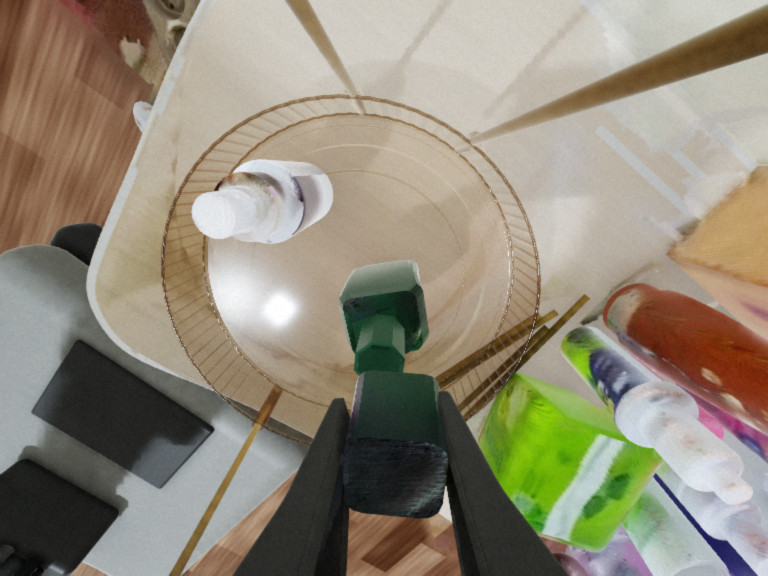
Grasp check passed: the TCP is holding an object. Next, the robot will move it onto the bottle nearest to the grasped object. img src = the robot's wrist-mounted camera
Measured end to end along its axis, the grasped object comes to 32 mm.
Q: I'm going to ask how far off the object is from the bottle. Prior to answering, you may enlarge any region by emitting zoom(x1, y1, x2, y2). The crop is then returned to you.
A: zoom(280, 270, 510, 500)
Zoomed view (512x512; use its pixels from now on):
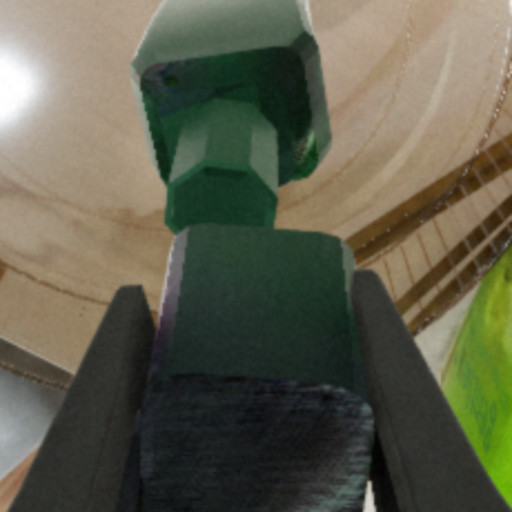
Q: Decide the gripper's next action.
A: Tilt the object's rear end 4° away from the viewer, pivoting on its leading end. Shift the object 7.9 mm to the left. Then slide it straight on.
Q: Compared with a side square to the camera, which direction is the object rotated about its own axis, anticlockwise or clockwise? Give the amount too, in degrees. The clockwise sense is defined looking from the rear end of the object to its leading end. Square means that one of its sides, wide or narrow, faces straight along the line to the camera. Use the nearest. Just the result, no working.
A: 3° clockwise
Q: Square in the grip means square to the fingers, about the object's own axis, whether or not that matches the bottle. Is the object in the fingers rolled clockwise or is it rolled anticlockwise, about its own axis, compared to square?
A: clockwise
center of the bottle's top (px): [220, 210]
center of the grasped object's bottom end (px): [258, 305]
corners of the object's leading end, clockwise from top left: [171, 219], [359, 235], [341, 385], [164, 370]
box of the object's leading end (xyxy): [164, 219, 359, 385]
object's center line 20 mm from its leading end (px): [256, 394]
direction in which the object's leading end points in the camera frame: [0.05, -0.27, 0.96]
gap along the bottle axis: 28.2 mm
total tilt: 4°
